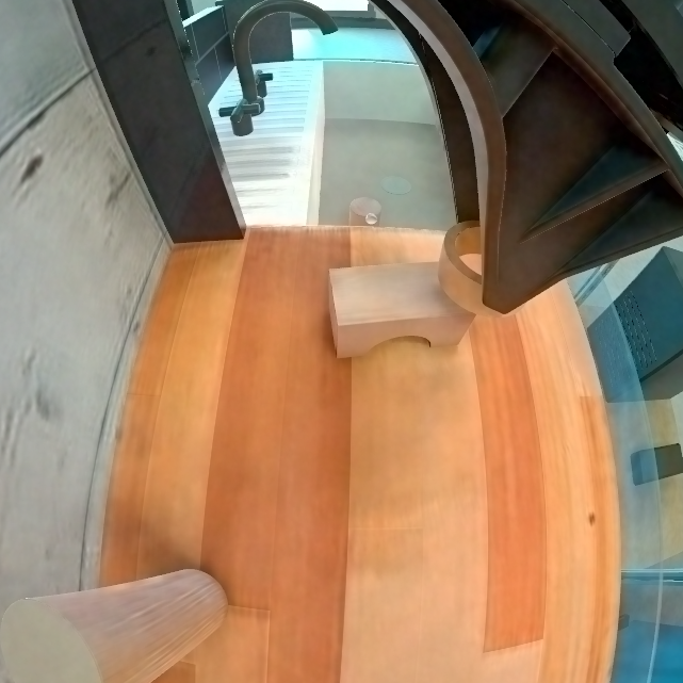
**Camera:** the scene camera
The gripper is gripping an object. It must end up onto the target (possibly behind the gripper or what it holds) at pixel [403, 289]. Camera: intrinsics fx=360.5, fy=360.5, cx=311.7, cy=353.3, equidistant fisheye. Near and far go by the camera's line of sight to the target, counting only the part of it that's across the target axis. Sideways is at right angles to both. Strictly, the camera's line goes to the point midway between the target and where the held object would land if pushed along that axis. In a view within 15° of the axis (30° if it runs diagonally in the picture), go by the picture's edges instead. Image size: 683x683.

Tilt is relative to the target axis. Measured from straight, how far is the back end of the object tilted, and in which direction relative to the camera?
4°, away from the camera

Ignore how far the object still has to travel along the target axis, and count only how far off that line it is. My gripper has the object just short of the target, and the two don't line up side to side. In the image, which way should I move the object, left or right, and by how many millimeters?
Left, 29 mm

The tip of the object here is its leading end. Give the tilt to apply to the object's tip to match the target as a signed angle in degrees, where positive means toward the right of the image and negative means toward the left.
-5°

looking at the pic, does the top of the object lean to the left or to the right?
left
